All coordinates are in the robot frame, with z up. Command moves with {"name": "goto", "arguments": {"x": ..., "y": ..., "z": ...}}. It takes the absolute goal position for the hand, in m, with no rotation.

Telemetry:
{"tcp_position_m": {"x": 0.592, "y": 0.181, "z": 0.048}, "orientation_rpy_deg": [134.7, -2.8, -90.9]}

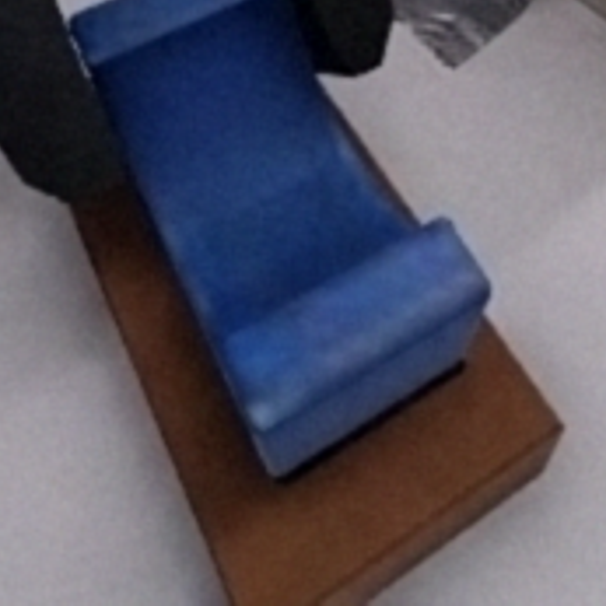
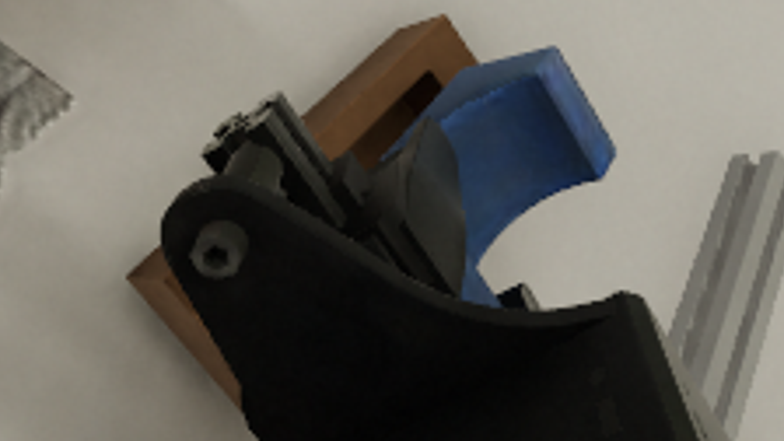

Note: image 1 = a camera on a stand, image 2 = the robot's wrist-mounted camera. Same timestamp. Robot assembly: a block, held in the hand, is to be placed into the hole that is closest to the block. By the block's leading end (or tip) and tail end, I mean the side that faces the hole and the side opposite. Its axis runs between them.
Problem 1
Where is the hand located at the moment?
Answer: {"x": 0.592, "y": 0.181, "z": 0.048}
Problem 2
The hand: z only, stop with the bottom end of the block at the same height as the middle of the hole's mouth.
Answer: {"name": "goto", "arguments": {"x": 0.592, "y": 0.181, "z": 0.036}}
